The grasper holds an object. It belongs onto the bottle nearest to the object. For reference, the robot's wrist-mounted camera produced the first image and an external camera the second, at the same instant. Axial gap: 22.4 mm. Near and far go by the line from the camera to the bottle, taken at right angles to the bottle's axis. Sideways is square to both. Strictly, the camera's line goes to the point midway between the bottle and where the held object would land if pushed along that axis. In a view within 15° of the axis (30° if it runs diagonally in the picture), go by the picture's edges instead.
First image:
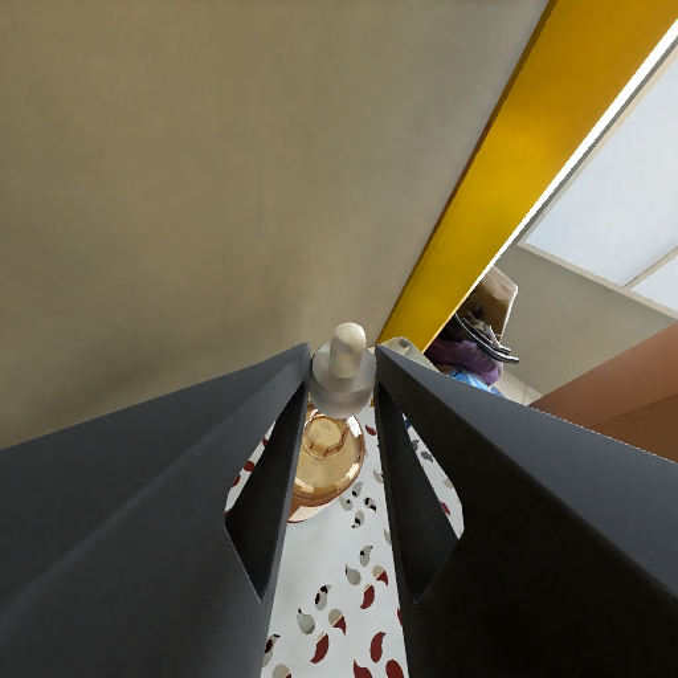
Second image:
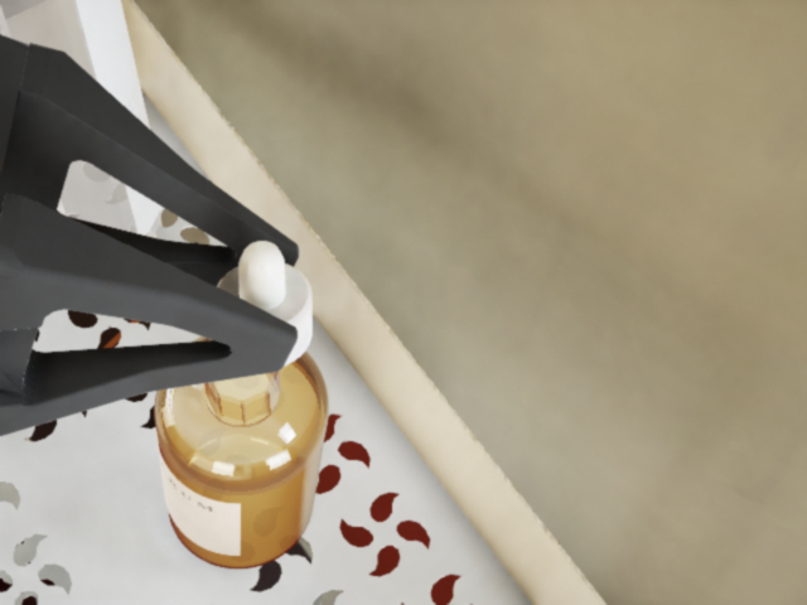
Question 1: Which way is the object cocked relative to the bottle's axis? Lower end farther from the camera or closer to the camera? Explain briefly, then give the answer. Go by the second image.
If it were straight, the object would be seen about 28° from end-on
It's seen about 40° from end-on
Its upper end leans 40 - 28 = 12° farther from the camera, so its lower end points closer to the camera
Answer: Closer
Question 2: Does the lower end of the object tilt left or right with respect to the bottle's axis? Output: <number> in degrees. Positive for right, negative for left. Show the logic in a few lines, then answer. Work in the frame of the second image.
Lower end at (263, 332)
30 mm back along its center line: (255, 251)
If it were straight, that would be at (260, 271)
The difference has a component of 4.4 px left
At about 4.29 px/mm, that's 4.4 / 4.29 = 1.0 mm
Its upper end leans asin(1.0 / 30) = 2° that way, so its lower end points right
Answer: 2
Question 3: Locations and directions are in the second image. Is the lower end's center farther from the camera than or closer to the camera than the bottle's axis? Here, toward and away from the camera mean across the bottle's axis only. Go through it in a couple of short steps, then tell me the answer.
The second image: lower end at (263, 332), bottle at (241, 371)
The first image: lower end at (340, 388), bottle at (328, 425)
Let g be the gap along the axis, d the offset away from the second image's camera, and s the offset to the right in the second image
s ≈ 6.4 mm
In the second image it looks 9.2 mm out along the axis: 0.45 g + 0.89 d - 0.02 s = 9.2
In the first image it looks 14.5 mm out along the axis: 0.4 g - 0.41 d + 0.82 s = 14.5
Solving: g = 22.3 mm, d = -0.8 mm
Answer: Closer
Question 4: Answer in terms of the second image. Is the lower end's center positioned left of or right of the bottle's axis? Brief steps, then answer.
Lower end at (263, 332), bottle at (241, 371)
Gap along the axis ≈ 22.4 mm
Pushed straight on, it lands at (265, 372)
Its miss has a component of 24.3 px right
Scale that way ≈ 3.8 px/mm
Offset = 24.3 / 3.8 = 6.4 mm
Answer: Right
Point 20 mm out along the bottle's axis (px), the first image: (337, 406)
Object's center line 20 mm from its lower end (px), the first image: (341, 359)
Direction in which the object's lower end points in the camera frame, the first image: [-0.02, 0.64, 0.77]
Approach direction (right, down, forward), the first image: [-0.21, 0.66, 0.72]
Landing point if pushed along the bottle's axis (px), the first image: (329, 412)
